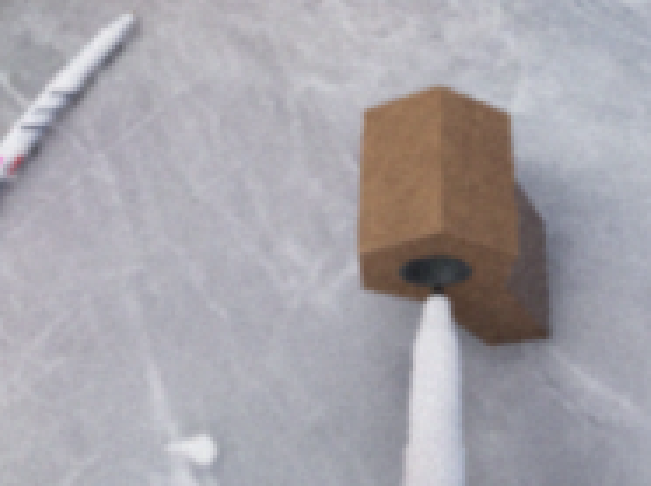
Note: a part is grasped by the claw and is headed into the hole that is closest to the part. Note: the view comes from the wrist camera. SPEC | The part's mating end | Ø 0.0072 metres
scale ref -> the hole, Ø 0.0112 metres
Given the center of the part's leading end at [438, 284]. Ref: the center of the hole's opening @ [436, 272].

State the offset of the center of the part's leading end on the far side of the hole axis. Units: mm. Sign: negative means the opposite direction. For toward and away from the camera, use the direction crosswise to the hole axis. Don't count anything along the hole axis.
3

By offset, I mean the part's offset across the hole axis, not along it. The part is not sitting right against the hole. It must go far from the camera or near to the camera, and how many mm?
Near to the camera, by 3 mm.

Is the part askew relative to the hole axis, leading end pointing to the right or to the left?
Right

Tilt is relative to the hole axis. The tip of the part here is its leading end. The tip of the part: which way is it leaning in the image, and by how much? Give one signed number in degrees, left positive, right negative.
-2°

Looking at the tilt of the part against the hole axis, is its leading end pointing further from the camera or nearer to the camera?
Further

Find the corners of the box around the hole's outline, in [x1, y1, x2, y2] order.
[404, 258, 467, 284]

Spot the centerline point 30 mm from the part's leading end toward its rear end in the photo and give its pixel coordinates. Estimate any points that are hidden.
[435, 430]

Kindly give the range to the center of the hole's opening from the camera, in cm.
12.2 cm

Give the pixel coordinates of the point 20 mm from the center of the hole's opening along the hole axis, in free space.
[437, 373]

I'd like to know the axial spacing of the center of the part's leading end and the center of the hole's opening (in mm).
1 mm

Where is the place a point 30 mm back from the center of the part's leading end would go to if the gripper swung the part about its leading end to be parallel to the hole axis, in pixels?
[440, 439]

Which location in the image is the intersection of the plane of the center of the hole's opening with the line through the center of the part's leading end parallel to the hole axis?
[438, 278]
